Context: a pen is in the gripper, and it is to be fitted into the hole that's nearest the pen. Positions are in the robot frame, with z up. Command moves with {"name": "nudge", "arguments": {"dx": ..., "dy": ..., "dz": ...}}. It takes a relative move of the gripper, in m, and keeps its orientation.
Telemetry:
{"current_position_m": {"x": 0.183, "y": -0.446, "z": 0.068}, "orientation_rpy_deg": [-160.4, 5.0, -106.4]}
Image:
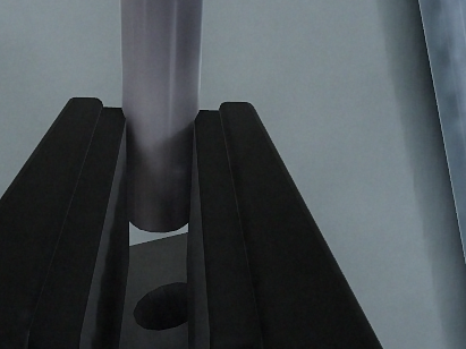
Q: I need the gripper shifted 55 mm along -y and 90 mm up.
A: {"name": "nudge", "arguments": {"dx": 0.000, "dy": -0.055, "dz": 0.090}}
